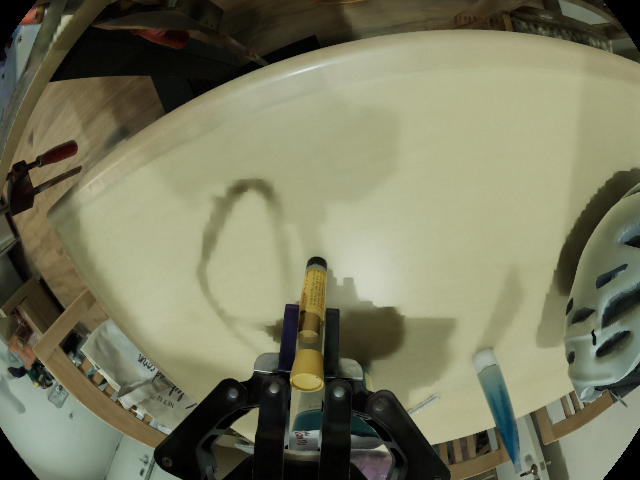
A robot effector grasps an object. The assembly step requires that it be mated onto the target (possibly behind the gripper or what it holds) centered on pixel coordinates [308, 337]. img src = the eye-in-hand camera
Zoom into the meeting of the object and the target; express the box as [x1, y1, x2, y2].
[260, 330, 370, 440]
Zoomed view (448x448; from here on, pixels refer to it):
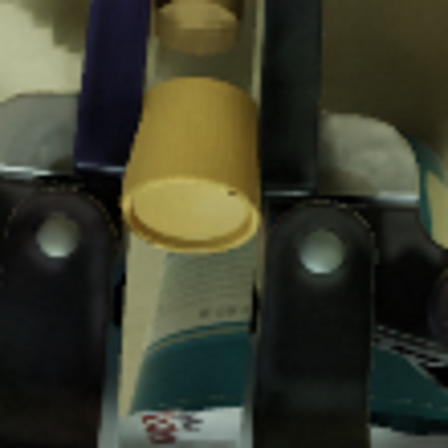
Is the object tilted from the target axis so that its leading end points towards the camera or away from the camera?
away
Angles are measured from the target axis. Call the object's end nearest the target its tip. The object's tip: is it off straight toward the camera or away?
Away, by 6.8°.
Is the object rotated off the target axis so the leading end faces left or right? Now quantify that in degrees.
1.2° left
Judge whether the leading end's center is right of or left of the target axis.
right
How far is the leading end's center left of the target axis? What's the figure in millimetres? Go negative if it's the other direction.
-1.6
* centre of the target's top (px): [195, 28]
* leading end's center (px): [198, 116]
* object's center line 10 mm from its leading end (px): [192, 182]
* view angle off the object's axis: 50.4°
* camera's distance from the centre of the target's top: 13.6 cm
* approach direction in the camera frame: [0.06, -0.50, 0.86]
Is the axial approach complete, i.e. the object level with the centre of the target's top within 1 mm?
no
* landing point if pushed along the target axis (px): [208, 31]
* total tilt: 6.9°
